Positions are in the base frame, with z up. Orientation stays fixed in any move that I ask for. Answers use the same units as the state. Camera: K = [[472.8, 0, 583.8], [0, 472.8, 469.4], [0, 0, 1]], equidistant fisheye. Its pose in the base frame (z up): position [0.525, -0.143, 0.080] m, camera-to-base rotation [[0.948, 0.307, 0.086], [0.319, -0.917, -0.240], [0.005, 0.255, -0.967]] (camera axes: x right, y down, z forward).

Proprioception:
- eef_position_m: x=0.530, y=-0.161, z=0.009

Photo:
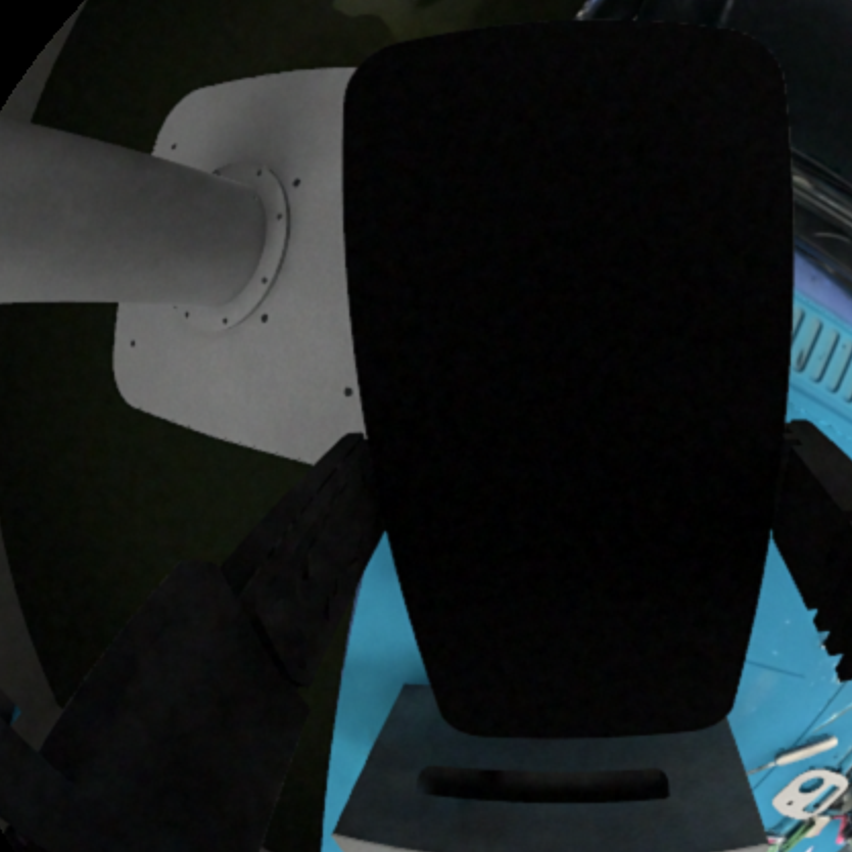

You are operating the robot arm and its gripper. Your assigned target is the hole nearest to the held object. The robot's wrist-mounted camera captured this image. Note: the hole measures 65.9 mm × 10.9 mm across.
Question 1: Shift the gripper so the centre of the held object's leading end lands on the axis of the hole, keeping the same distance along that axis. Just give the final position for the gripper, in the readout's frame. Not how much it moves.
x=0.518, y=-0.166, z=0.005

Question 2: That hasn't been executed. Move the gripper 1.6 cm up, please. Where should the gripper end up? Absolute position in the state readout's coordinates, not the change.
x=0.530, y=-0.161, z=0.025
